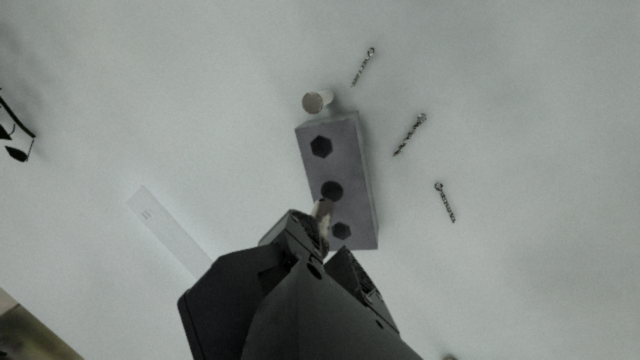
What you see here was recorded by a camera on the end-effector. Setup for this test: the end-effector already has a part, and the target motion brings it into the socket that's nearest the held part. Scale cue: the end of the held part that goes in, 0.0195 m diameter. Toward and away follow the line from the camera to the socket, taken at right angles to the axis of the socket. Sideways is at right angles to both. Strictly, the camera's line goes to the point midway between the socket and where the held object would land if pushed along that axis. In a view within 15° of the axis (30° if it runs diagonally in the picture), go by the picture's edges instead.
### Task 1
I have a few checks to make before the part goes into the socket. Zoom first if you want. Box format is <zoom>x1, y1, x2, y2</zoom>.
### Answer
<zoom>280, 150, 380, 250</zoom>
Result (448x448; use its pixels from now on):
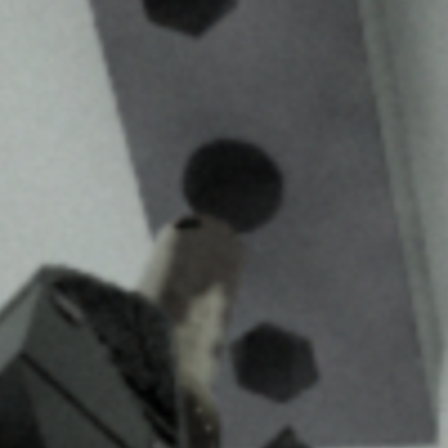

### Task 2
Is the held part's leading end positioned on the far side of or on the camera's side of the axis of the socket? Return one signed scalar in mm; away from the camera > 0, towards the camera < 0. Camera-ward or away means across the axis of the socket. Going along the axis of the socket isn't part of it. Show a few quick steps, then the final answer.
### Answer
Leading end at (200, 256), socket at (232, 186)
Gap along the axis ≈ 31.3 mm
Pushed straight in, it lands at (229, 191)
Its miss has a component of 5.9 px away from the camera
Scale that way ≈ 3.84 px/mm
Offset = 5.9 / 3.84 = 1.5 mm
=> 1.5

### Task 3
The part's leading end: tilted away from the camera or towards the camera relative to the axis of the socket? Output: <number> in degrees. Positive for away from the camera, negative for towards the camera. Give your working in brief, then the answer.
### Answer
Leading end at (200, 256)
20 mm back along its center line: (183, 302)
If it were straight, that would be at (177, 306)
The difference has a component of 6.0 px towards the camera
At about 4.39 px/mm, that's 6.0 / 4.39 = 1.4 mm
Its back end leans asin(1.4 / 20) = 4° that way, so its leading end points away from the camera
=> 4

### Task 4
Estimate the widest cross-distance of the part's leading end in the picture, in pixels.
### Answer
95 px

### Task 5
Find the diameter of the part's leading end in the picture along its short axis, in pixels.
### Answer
84 px

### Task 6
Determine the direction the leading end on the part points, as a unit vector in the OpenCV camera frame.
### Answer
[0.18, -0.34, 0.92]

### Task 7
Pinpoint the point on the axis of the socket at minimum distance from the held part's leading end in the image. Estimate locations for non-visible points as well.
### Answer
(203, 251)
